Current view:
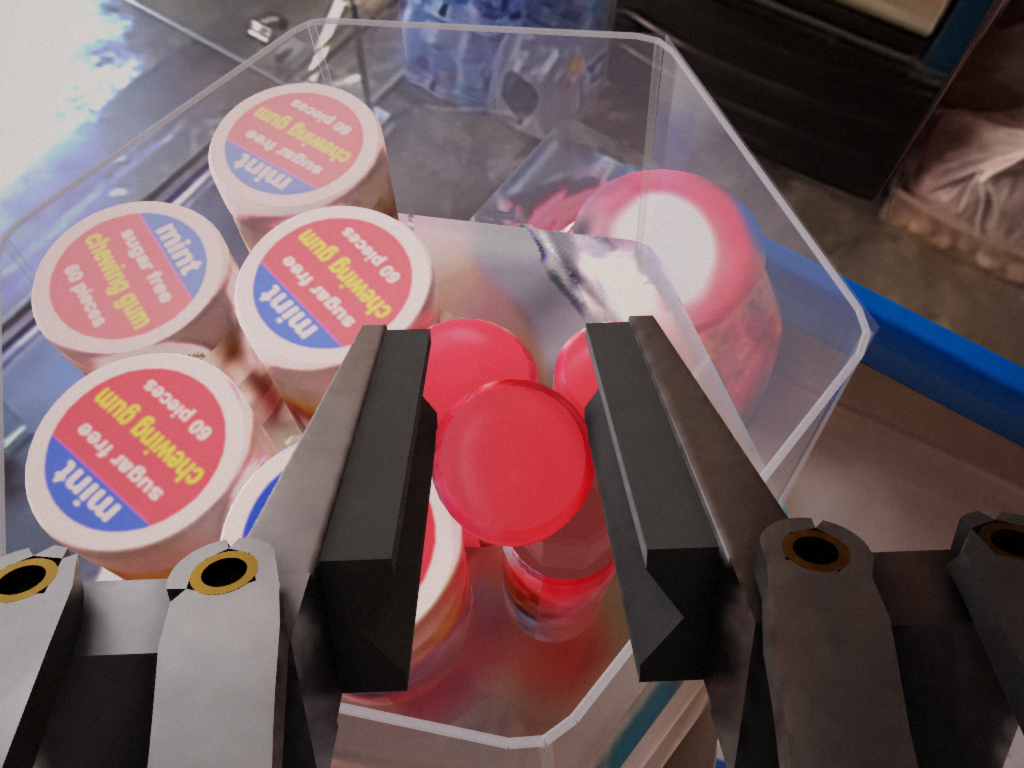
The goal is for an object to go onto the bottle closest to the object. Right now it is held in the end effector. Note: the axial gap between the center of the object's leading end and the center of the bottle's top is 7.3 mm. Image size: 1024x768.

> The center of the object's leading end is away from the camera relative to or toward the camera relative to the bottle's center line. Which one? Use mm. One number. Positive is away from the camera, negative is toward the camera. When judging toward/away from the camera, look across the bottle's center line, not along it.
0.4
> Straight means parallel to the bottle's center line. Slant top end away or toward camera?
away
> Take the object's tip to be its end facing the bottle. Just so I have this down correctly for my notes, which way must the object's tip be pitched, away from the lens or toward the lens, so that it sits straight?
Toward
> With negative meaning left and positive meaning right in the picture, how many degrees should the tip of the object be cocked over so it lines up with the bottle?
1.7°
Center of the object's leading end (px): [512, 471]
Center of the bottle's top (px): [570, 492]
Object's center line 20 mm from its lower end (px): [513, 456]
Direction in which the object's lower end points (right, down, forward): [0.00, 0.24, 0.97]
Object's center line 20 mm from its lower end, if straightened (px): [512, 428]
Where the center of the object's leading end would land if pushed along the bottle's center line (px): [512, 484]
